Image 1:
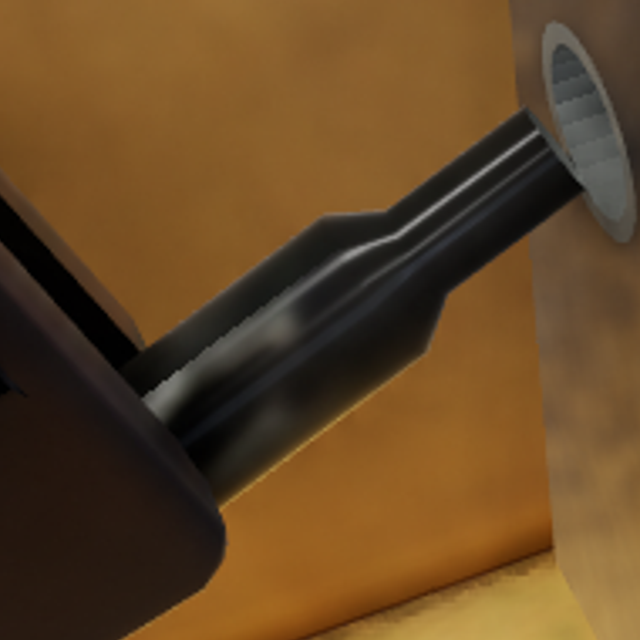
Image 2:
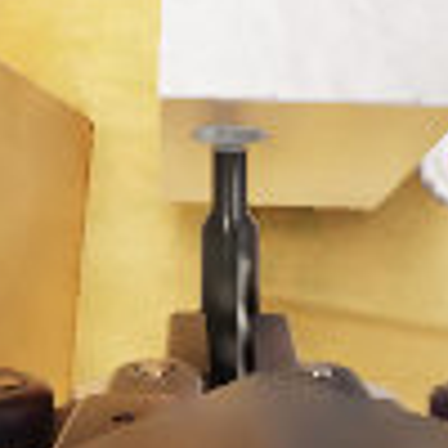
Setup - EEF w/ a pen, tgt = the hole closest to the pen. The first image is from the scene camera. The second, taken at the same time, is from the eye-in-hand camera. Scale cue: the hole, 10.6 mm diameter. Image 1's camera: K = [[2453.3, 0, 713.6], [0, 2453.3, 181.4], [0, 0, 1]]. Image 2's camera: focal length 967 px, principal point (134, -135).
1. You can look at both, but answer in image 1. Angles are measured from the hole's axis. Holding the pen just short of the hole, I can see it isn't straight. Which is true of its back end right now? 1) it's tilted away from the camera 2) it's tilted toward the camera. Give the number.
1
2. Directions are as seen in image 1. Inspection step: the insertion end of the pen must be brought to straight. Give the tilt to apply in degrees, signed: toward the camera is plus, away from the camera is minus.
-19°
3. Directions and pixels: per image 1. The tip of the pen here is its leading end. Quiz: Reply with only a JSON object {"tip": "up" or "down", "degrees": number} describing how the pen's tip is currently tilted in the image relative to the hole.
{"tip": "up", "degrees": 19}
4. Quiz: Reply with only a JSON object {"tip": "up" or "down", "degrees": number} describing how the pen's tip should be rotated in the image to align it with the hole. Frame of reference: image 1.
{"tip": "down", "degrees": 19}
